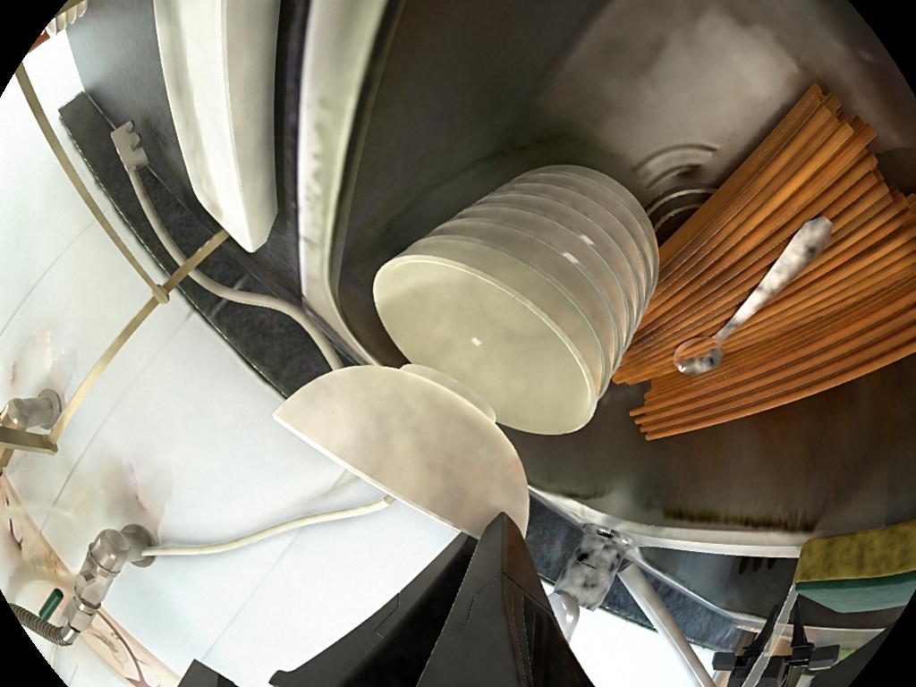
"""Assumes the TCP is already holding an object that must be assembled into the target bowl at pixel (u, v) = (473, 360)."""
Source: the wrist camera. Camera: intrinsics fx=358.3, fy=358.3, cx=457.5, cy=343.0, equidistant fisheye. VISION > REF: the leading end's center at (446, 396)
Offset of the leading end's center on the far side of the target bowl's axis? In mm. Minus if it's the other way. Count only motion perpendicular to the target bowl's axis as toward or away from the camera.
10
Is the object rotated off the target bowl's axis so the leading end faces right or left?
Left
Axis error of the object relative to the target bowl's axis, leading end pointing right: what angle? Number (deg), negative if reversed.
-5.4
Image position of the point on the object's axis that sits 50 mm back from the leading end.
(391, 493)
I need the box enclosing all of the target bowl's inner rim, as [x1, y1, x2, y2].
[376, 263, 589, 431]
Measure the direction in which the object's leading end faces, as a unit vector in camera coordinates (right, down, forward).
[0.46, -0.77, 0.45]
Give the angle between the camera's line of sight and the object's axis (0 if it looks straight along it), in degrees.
71.8°
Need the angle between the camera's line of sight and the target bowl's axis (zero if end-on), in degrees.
64.4°
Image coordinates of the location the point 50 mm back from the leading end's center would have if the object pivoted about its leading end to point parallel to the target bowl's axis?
(382, 487)
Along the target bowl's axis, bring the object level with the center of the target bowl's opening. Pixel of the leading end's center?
(467, 367)
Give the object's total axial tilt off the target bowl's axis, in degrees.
5.4°
